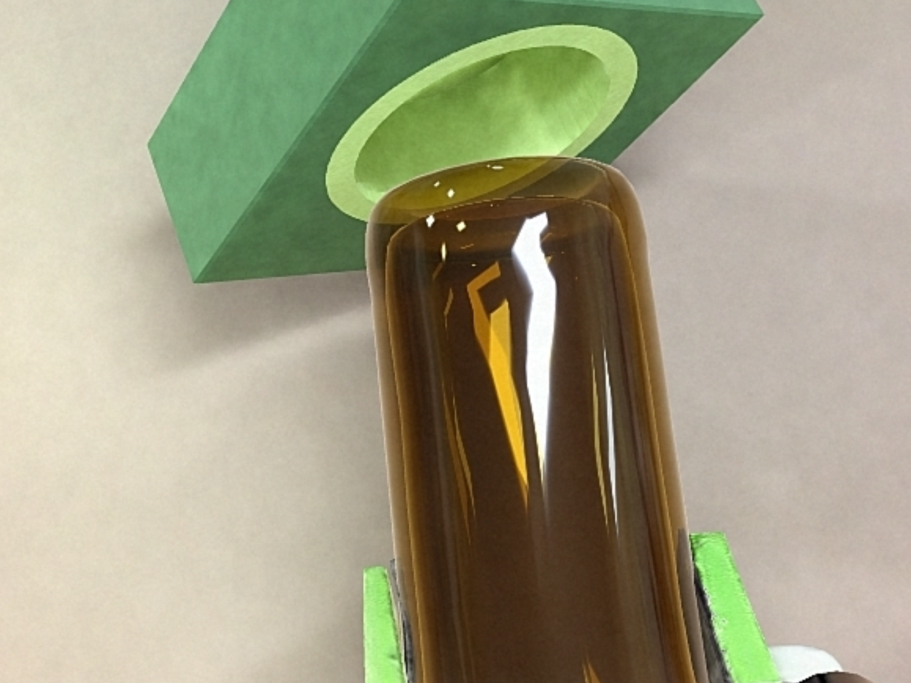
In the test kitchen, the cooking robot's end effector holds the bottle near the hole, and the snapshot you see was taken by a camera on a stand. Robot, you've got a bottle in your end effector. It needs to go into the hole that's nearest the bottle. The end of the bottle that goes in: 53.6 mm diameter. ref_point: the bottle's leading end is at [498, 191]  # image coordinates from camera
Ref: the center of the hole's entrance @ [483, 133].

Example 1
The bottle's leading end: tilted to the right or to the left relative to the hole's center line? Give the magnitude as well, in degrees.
17 deg right
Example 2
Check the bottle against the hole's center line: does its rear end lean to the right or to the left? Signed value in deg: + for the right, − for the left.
-17
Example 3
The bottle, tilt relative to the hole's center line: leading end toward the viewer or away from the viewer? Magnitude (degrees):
7 deg toward
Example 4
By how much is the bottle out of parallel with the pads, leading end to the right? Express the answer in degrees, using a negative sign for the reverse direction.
0
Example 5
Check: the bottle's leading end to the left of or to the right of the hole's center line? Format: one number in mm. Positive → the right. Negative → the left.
-2.1
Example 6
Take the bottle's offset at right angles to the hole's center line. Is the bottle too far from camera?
No
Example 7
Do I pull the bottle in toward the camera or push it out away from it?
Push it out away from the camera, 3.1 mm.
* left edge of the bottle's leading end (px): [375, 209]
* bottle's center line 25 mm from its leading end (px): [513, 317]
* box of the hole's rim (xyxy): [354, 45, 609, 209]
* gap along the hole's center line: 14.2 mm
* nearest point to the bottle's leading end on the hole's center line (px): [510, 192]
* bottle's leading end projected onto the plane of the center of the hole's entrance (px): [470, 131]
